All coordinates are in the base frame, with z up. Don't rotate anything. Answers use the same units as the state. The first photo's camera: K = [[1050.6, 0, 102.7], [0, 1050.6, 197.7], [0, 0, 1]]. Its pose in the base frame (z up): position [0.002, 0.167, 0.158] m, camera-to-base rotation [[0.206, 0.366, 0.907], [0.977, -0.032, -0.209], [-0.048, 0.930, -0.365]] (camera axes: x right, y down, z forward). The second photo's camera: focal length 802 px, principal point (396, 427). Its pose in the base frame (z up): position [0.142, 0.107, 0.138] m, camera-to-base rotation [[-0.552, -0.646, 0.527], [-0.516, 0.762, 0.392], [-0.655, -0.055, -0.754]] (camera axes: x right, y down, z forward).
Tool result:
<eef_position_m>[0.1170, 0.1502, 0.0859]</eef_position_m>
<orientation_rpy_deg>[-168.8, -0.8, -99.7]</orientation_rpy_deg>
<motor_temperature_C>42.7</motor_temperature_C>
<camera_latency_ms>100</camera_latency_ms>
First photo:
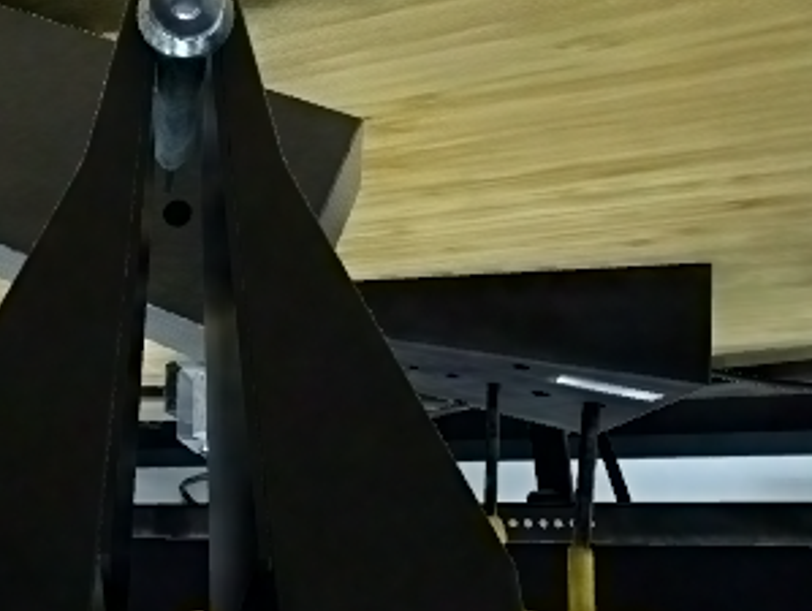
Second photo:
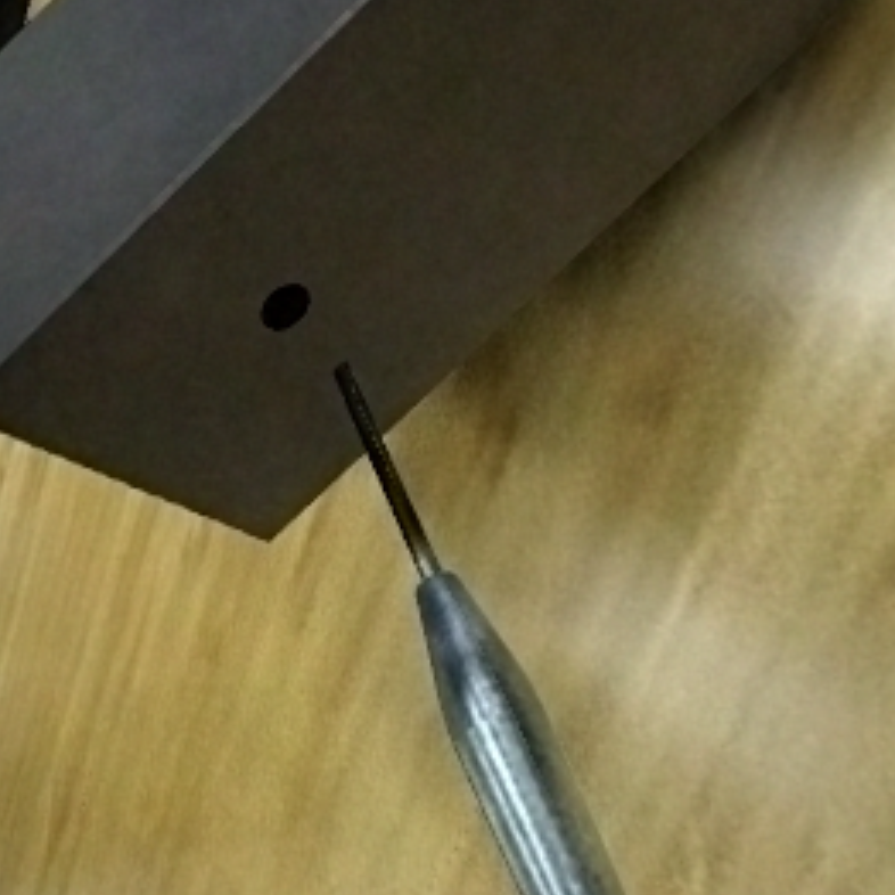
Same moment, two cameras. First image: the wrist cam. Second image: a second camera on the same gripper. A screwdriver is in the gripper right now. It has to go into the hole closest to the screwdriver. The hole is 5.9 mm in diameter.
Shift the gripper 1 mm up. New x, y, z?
[0.1170, 0.1502, 0.0869]

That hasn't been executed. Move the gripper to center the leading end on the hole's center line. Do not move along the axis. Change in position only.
[0.0000, 0.0004, -0.0002]
